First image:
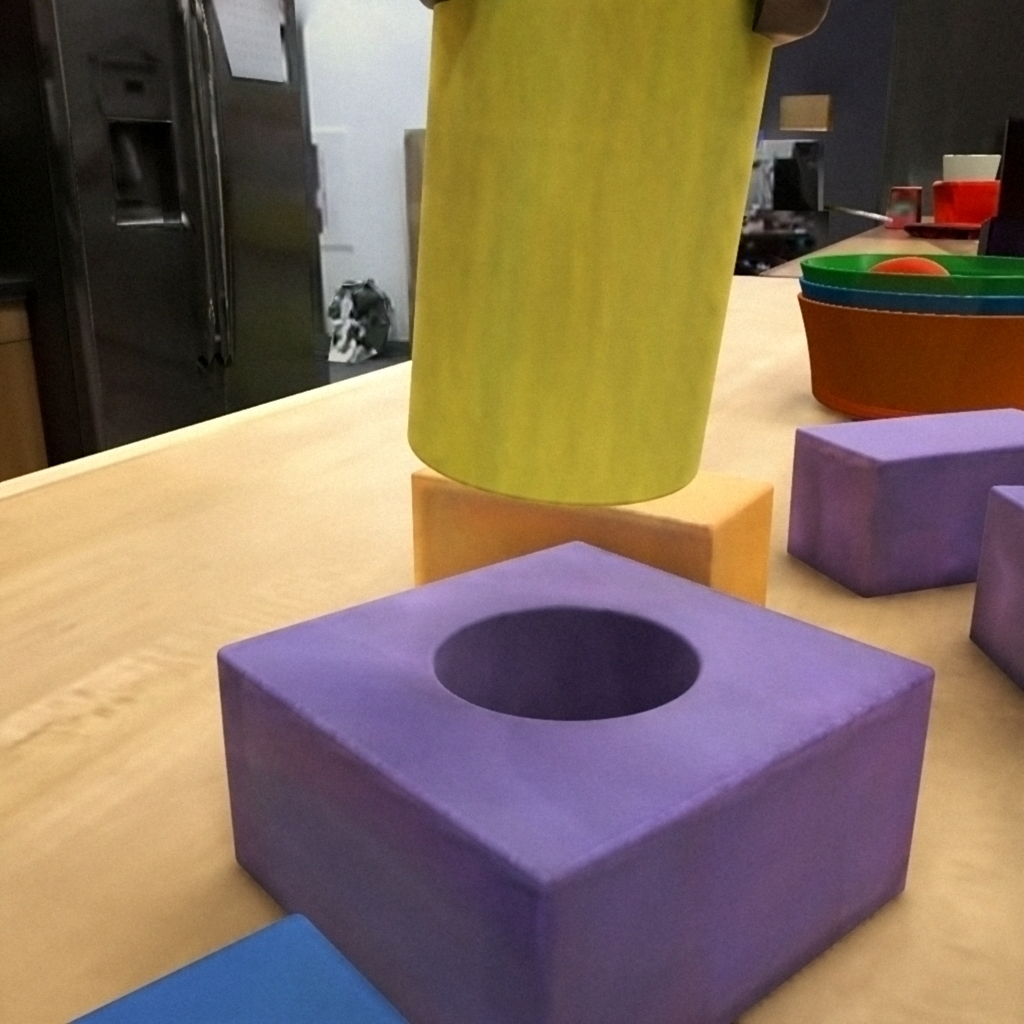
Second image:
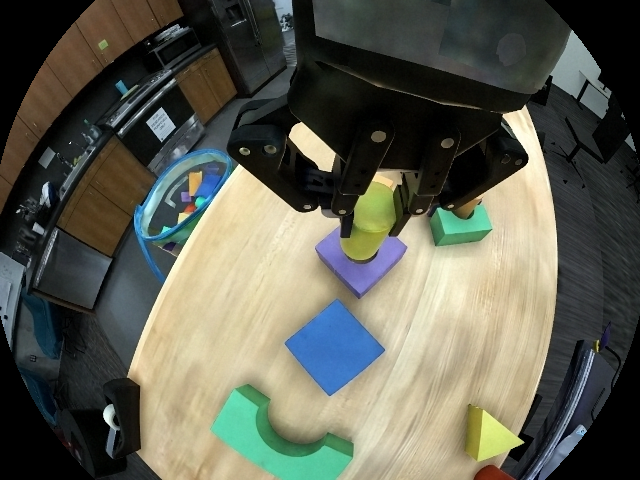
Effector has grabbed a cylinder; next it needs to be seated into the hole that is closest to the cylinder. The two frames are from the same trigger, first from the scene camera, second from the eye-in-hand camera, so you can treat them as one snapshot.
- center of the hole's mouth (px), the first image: x=565, y=656
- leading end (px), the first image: x=552, y=450
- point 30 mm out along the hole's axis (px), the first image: x=568, y=458
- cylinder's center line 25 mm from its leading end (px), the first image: x=575, y=259
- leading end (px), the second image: x=359, y=241
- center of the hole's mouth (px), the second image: x=361, y=247
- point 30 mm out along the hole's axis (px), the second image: x=361, y=235
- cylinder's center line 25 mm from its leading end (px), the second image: x=363, y=231
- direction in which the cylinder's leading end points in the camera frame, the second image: [0.05, 0.32, 0.95]
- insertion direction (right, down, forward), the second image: [0.15, 0.41, 0.90]
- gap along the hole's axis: 32.9 mm
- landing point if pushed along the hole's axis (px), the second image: x=359, y=253
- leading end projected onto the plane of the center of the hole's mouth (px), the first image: x=550, y=677
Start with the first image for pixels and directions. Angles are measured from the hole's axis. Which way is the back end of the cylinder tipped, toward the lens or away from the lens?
Toward the lens
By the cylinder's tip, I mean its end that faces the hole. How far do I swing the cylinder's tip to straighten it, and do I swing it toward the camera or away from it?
5°, toward the camera
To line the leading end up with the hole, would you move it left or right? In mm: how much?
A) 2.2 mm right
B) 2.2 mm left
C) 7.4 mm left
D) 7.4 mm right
A
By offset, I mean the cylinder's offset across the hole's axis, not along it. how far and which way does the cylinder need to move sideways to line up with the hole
2.2 mm right
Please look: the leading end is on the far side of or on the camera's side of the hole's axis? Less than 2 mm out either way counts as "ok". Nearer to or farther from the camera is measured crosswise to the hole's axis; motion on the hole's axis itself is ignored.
camera's side
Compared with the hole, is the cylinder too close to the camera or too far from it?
Too close
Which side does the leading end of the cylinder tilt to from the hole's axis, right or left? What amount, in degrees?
6° left
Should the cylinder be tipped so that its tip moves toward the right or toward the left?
Its tip should move toward the right.
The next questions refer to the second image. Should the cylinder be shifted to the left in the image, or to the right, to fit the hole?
It should be shifted to the right.
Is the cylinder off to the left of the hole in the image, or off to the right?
It's off to the left.
